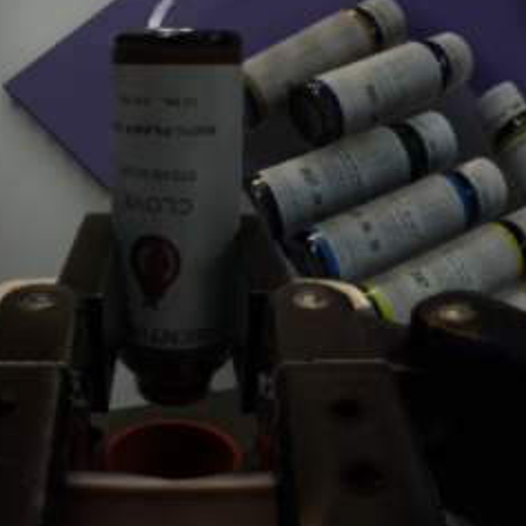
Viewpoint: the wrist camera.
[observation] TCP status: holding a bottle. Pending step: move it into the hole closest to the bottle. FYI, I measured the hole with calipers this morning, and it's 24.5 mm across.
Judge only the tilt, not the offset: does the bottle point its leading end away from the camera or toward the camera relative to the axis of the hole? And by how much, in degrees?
Away, 1°

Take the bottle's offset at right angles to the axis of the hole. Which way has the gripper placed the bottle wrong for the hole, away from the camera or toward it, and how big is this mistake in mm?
Away from the camera, 7.4 mm.

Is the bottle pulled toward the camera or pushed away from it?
pushed

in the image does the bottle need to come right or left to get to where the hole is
right

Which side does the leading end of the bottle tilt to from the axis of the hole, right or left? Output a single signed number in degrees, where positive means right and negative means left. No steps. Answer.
1

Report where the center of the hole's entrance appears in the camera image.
(172, 455)

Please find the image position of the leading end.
(172, 385)

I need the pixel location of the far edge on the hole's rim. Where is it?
(174, 423)

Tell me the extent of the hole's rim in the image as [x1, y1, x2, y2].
[111, 423, 234, 492]

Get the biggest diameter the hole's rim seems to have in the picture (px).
124 px

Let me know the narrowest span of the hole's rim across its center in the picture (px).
69 px

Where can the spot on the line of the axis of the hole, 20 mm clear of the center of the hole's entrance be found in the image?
(177, 369)

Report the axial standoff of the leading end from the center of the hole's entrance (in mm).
12.3 mm

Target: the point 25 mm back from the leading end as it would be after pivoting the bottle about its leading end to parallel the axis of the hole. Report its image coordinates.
(178, 271)

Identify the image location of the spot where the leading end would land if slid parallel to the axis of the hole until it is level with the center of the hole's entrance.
(170, 435)

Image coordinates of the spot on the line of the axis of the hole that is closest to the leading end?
(175, 404)
